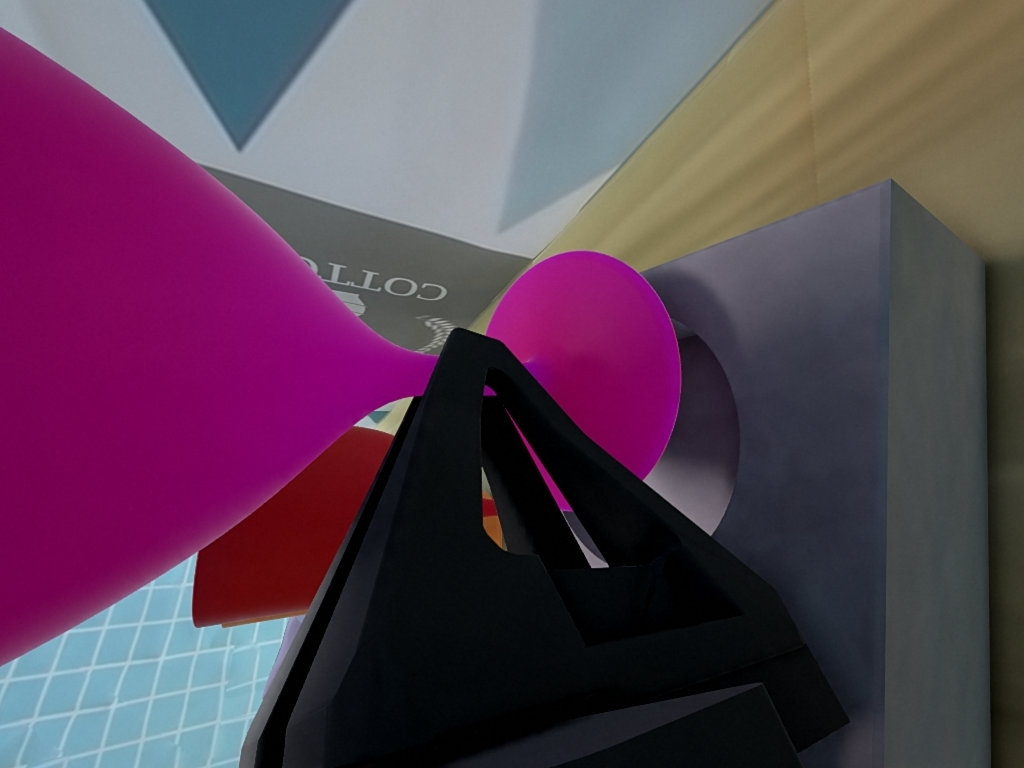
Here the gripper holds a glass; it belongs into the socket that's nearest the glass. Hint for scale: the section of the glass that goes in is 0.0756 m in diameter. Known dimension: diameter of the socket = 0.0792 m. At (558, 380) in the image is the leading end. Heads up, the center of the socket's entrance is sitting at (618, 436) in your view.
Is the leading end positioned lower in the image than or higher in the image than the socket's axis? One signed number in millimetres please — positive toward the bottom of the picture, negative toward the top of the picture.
-15

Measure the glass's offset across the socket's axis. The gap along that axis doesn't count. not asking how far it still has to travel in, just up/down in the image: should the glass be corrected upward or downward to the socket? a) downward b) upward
a
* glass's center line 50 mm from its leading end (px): (405, 374)

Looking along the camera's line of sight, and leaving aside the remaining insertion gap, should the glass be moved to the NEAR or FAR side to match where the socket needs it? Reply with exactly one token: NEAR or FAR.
NEAR

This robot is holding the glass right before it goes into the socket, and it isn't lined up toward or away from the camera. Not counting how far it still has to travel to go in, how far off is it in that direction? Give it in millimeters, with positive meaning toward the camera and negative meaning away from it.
-3 mm

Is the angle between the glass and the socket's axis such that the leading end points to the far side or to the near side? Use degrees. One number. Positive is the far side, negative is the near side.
14

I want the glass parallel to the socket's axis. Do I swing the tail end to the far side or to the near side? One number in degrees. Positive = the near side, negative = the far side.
-14
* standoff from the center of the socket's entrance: 23 mm
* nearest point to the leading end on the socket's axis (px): (558, 430)
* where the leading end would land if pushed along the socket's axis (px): (616, 390)

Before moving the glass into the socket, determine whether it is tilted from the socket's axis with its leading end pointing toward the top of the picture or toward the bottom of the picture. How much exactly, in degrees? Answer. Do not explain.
up, 6 deg

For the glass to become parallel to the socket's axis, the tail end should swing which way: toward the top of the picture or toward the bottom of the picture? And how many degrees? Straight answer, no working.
up, 6 deg
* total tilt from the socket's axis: 15 deg
